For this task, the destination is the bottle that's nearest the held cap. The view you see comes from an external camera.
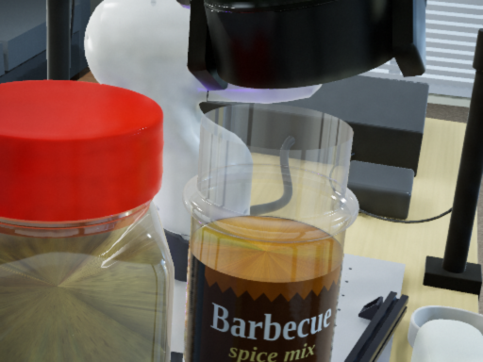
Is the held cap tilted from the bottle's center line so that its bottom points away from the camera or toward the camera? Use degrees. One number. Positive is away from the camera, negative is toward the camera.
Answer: 5
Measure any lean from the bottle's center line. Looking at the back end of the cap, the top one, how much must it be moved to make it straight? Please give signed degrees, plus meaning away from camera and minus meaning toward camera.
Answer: +5°
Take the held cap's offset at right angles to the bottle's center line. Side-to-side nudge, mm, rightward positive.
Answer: -7.3 mm
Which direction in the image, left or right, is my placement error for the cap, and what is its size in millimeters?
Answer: Right, 7.3 mm
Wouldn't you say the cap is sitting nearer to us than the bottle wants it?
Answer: No
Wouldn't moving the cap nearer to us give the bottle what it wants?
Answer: Yes
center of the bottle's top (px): (271, 189)
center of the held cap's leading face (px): (309, 55)
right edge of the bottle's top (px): (356, 197)
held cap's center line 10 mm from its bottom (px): (304, 22)
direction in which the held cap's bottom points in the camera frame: [0.18, 0.89, 0.41]
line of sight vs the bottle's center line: 69 degrees
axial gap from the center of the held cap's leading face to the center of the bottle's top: 42.0 mm
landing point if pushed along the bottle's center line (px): (295, 188)
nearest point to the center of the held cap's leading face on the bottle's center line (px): (283, 55)
